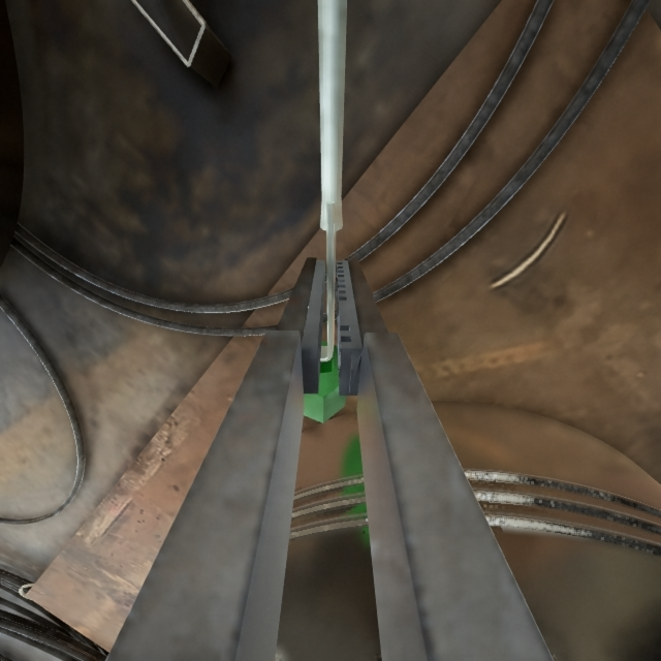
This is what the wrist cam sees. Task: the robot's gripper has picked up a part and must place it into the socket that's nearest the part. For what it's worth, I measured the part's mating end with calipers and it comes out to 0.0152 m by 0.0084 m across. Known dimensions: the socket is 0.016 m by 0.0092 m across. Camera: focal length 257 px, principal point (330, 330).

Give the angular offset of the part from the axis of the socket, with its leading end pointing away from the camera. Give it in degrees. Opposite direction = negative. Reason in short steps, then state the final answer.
Leading end at (317, 354)
50 mm back along its center line: (312, 263)
If it were straight, that would be at (315, 277)
The difference has a component of 14.9 px away from the camera
At about 2.08 px/mm, that's 14.9 / 2.08 = 7.2 mm
Its rear end leans asin(7.2 / 50) = 8° that way, so its leading end points toward the camera
Answer: -8
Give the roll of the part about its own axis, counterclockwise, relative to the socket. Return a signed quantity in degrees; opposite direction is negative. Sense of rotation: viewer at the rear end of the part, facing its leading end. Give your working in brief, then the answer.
Across its leading end, its midline runs from (304, 353) to (330, 355)
Matched to the socket, that would run from (304, 356) to (330, 353)
So it's rolled about 15° clockwise
Answer: -15
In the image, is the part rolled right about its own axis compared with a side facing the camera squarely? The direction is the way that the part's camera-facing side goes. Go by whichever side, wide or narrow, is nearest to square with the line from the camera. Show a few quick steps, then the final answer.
Across its leading end, its midline runs from (304, 353) to (330, 355)
Square to the camera, that would run from (304, 355) to (330, 353)
So it's rolled about 10° left
Answer: no
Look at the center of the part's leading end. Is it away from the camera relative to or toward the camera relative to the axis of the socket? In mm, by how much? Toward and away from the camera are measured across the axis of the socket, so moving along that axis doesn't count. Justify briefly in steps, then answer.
Leading end at (317, 354), socket at (319, 365)
Gap along the axis ≈ 17.3 mm
Pushed straight in, it lands at (318, 370)
Its miss has a component of 5.2 px toward the camera
Scale that way ≈ 1.68 px/mm
Offset = 5.2 / 1.68 = 3.1 mm
Answer: toward, 3.1 mm
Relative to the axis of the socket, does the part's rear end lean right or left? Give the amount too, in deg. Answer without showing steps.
left, 1 degree
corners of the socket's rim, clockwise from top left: (303, 359), (332, 356), (335, 371), (305, 375)
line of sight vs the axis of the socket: 27 degrees
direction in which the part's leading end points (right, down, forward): [0.00, 0.68, 0.73]
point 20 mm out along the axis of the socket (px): (318, 346)
